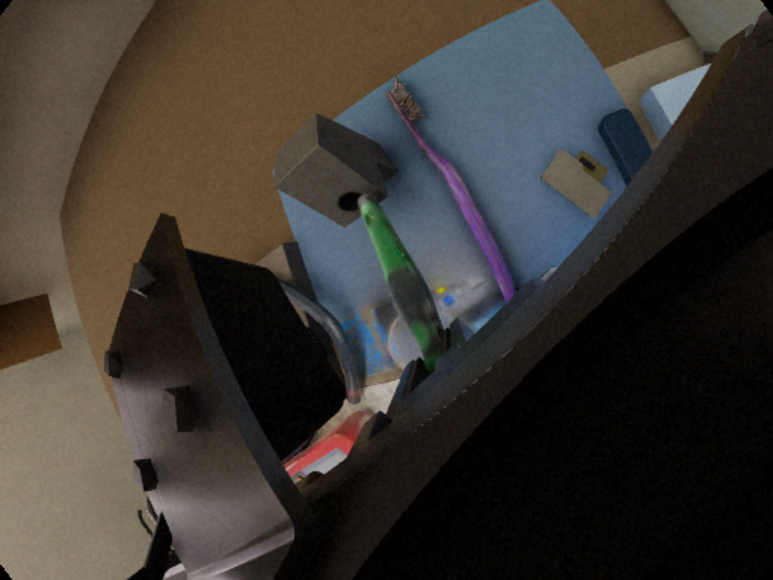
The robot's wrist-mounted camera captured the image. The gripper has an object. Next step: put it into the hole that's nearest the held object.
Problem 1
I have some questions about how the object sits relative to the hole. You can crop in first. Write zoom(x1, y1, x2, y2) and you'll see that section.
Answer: zoom(310, 140, 470, 300)
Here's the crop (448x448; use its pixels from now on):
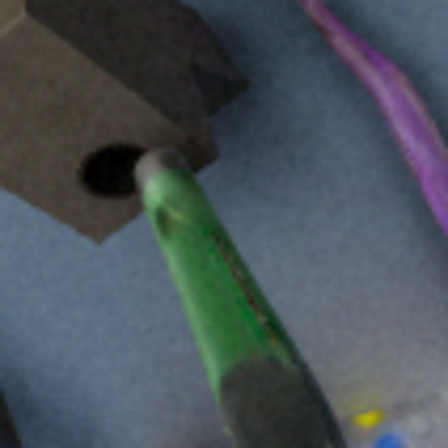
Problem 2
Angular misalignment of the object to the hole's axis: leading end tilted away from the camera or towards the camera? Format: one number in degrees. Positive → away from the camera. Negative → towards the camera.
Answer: +2.9
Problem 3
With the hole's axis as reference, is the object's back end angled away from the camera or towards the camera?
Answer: Towards
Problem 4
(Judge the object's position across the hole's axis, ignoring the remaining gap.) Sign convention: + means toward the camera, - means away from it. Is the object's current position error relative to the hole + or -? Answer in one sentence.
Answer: The error is +.
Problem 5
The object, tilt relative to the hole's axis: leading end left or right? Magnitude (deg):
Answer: Left, 8.6°
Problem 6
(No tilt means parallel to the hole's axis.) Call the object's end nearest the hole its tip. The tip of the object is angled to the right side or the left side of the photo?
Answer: It is angled to the left side.
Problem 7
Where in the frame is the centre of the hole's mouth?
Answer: (116, 171)
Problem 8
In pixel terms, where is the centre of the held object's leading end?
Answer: (157, 164)
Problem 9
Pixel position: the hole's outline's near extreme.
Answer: (111, 147)
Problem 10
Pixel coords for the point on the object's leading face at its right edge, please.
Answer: (182, 156)
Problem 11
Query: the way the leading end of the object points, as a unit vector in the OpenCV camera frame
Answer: [-0.34, -0.78, 0.52]
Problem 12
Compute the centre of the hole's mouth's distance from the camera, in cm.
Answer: 16.9 cm
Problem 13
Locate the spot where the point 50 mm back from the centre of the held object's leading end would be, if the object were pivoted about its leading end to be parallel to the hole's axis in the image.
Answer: (212, 398)
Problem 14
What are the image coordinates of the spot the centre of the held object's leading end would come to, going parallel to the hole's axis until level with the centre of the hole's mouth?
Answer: (154, 155)
